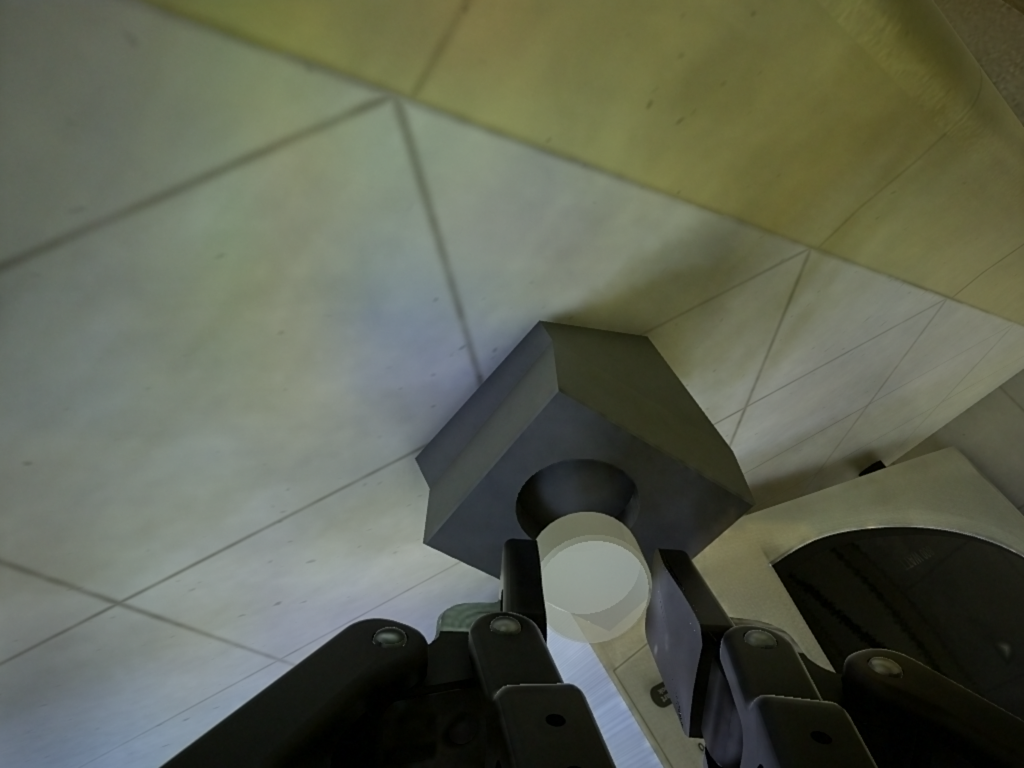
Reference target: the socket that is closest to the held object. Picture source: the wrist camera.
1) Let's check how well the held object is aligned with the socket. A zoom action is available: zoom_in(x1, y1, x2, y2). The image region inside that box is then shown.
zoom_in(470, 400, 760, 690)
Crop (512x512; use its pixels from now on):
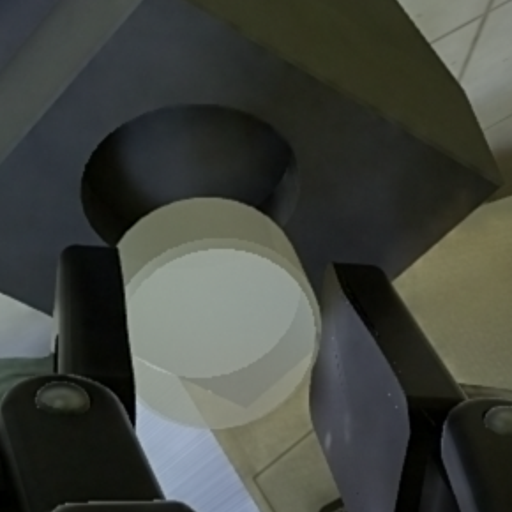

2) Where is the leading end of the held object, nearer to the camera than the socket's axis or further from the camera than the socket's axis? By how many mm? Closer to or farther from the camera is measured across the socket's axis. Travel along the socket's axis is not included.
Further, 11.1 mm

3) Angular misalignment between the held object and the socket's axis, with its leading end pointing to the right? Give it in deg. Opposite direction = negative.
-4

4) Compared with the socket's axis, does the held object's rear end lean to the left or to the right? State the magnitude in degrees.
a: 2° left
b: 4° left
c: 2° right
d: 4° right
d

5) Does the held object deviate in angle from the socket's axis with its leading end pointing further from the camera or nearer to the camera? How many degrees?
Further, 18°

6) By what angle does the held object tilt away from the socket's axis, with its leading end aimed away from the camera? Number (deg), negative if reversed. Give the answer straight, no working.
18

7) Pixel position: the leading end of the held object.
(202, 289)

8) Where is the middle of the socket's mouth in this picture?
(190, 190)

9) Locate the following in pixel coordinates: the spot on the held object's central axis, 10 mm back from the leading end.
(213, 327)

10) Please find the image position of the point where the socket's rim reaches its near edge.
(179, 104)

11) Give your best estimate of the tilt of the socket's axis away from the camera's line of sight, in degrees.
43°

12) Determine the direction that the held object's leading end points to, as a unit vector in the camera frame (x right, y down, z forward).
[-0.04, -0.25, 0.97]

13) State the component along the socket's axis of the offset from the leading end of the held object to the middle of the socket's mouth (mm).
7.7 mm

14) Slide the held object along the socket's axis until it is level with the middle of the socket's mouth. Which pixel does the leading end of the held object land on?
(197, 248)
